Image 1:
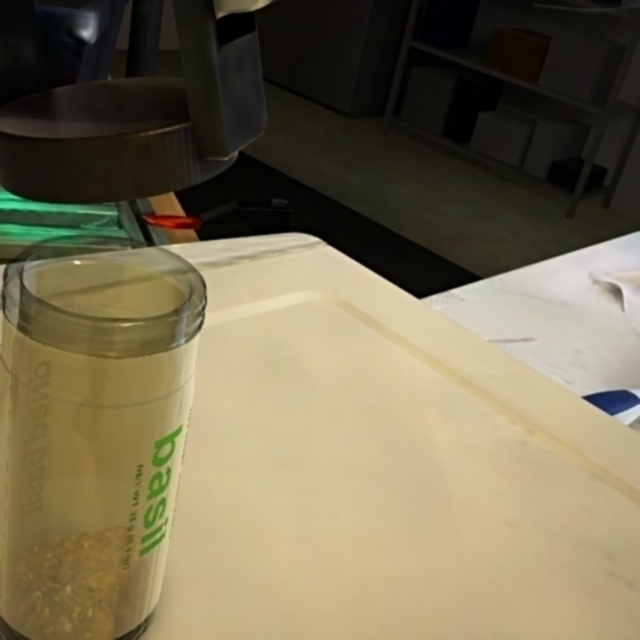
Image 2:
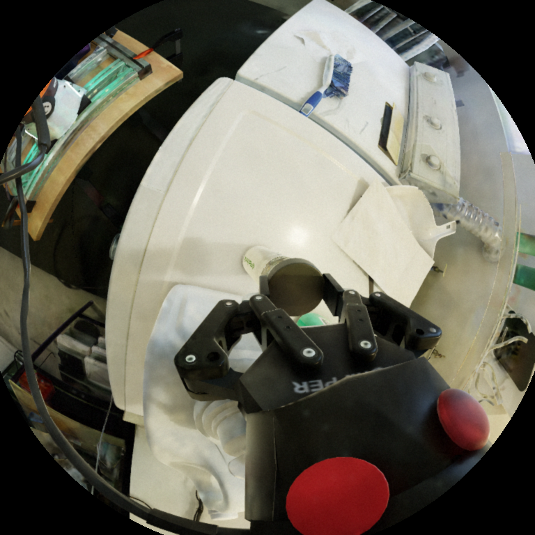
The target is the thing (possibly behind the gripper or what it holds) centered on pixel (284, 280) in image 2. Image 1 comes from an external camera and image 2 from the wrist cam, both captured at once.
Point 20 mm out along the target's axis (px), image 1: [117, 193]
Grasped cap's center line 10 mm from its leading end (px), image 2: [296, 290]
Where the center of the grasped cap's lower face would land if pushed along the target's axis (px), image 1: [110, 268]
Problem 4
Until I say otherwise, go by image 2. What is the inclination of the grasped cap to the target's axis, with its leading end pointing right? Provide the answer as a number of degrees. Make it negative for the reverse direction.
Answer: 13.4
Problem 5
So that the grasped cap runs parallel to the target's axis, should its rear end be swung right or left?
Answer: Right
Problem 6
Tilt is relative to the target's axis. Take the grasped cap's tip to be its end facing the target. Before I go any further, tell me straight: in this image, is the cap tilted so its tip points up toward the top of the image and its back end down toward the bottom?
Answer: Yes
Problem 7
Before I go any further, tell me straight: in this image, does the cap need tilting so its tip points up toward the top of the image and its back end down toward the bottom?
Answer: No
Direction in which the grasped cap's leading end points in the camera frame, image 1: [0.05, 0.88, 0.48]
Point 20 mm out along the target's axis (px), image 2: [292, 286]
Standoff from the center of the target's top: 25.8 mm
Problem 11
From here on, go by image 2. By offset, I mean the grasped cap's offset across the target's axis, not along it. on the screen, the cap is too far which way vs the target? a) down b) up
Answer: b
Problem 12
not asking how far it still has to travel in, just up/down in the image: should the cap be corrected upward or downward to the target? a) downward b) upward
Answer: a
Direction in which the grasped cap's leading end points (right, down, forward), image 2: [-0.08, -0.33, 0.94]
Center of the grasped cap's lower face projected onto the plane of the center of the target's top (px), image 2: [283, 277]
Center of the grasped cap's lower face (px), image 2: [293, 285]
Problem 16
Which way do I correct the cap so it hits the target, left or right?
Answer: right
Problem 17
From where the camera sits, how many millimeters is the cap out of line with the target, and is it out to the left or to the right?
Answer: 1.6 mm, to the left
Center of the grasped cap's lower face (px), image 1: [121, 163]
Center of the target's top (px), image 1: [109, 274]
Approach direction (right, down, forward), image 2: [-0.31, -0.22, 0.93]
